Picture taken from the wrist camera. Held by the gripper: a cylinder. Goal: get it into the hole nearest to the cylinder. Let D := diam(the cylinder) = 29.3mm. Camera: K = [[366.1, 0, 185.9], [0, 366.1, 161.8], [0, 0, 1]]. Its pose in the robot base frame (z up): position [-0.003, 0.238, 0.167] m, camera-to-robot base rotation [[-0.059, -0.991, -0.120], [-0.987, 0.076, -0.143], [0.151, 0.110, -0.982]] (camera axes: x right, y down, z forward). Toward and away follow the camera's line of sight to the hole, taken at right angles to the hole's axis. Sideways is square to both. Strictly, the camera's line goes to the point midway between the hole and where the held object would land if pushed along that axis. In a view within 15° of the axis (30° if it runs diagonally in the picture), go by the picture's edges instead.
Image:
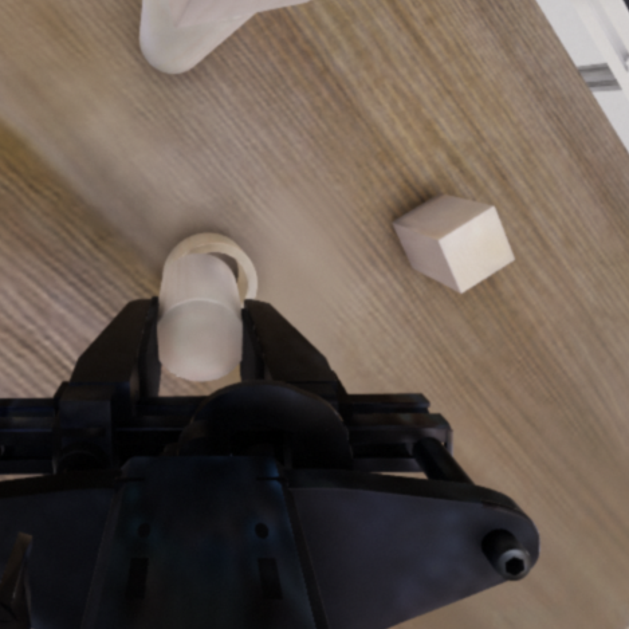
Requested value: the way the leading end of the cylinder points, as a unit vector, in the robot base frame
[0.08, -0.18, -0.98]

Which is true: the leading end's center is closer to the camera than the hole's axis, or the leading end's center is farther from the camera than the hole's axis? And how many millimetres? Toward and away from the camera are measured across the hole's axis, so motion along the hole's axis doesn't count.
closer, 12.1 mm

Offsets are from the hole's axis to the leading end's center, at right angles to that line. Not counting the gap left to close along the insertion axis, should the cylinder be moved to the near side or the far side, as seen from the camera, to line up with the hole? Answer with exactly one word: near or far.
far

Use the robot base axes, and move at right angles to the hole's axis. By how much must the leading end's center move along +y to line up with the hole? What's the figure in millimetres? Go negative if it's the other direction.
-8.9

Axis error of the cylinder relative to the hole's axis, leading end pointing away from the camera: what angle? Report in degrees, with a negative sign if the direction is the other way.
-1

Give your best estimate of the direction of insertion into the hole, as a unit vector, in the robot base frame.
[0.00, 0.00, -1.00]

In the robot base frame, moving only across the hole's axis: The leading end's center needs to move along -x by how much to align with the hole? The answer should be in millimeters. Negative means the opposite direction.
9.6

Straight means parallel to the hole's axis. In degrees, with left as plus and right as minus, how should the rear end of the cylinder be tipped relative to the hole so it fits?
-11°

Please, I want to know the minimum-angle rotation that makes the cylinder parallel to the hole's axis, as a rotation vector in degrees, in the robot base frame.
[10, 5, 0]

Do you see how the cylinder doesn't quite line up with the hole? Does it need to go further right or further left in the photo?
It needs to go further right.

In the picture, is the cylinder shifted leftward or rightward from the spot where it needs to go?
It's shifted leftward.

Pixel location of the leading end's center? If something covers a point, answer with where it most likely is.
(198, 287)

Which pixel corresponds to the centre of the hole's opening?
(212, 288)

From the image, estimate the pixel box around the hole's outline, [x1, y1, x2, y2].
[175, 252, 248, 323]

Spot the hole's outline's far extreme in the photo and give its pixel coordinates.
(226, 319)

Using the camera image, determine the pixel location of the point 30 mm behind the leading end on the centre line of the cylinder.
(199, 340)

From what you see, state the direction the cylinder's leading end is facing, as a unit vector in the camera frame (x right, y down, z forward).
[0.02, -0.20, 0.98]

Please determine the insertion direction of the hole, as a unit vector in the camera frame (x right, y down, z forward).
[-0.15, -0.11, 0.98]

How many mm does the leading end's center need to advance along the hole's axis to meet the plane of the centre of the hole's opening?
17.6 mm

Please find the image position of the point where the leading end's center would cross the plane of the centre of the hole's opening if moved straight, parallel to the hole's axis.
(191, 269)
